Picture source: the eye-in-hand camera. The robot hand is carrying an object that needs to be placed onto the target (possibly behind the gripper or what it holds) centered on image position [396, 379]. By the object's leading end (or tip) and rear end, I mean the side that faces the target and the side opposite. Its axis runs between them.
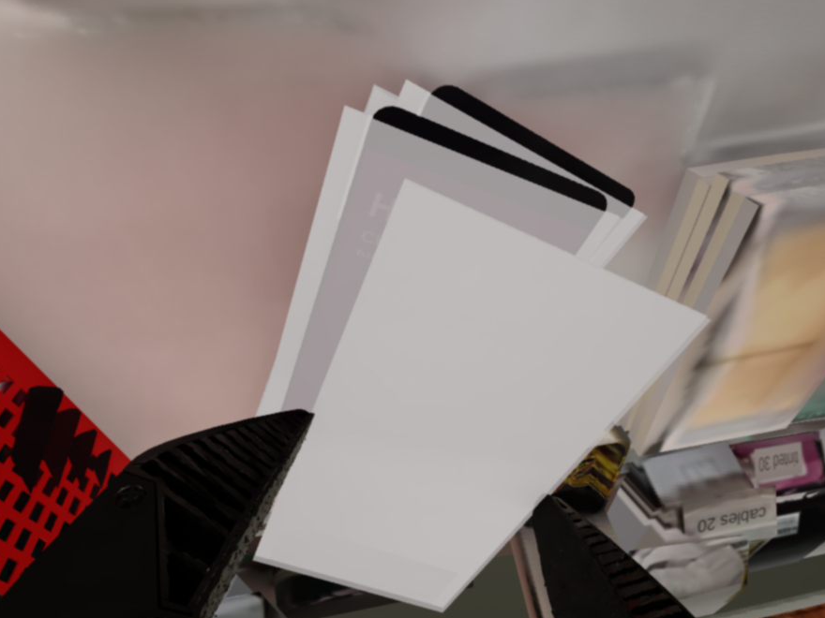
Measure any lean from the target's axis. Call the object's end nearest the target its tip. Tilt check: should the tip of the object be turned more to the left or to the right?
left
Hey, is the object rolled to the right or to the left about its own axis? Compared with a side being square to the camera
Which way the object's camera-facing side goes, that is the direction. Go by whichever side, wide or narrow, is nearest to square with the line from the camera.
right
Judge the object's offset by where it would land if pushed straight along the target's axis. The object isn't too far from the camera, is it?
Yes, it is.
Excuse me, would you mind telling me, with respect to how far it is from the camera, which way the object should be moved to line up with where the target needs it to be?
Nearer the camera
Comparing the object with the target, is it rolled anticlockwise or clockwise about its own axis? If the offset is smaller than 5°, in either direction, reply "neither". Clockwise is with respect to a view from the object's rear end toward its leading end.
neither
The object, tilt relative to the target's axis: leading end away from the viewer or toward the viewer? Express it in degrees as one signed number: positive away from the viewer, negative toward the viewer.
10
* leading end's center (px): [430, 462]
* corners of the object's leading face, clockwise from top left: [405, 178], [706, 315], [442, 607], [254, 554]
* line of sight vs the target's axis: 50°
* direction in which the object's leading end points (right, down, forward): [0.04, -0.45, 0.89]
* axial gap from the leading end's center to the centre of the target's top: 27.5 mm
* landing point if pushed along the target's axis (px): [421, 397]
